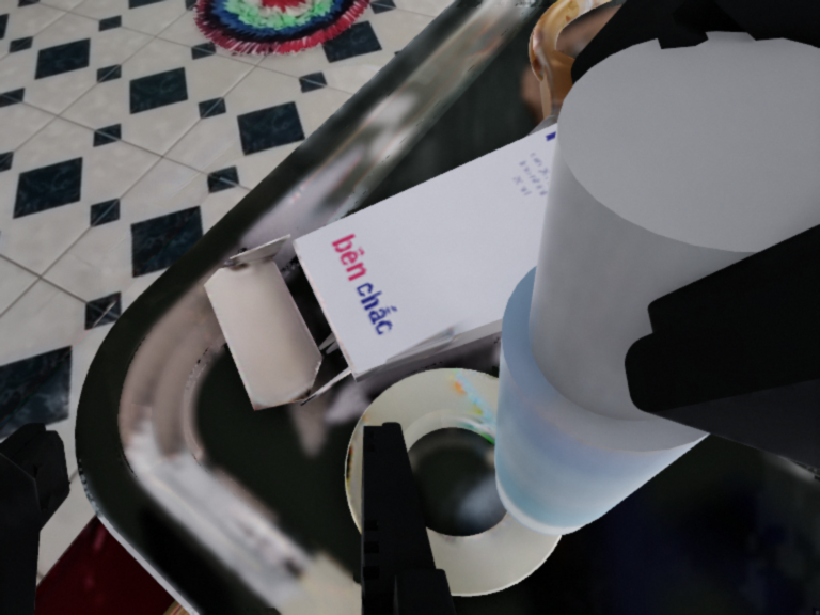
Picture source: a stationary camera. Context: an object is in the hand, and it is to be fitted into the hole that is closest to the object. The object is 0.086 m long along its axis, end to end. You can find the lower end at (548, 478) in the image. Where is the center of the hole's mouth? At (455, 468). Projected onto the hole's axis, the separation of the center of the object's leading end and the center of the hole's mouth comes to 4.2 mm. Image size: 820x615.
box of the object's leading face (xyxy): [495, 427, 602, 535]
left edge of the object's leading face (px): (495, 480)
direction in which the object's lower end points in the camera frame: [0.14, 0.51, 0.85]
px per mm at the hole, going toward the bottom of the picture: 4.8
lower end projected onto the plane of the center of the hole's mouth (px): (544, 482)
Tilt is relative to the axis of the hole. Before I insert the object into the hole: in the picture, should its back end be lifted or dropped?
Dropped
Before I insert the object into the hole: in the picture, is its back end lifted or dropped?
Lifted
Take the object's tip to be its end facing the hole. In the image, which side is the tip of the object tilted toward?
Right
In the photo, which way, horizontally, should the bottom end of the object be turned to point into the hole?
Left
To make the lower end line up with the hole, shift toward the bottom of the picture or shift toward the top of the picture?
up
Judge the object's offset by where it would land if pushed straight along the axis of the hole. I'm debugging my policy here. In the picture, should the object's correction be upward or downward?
Upward
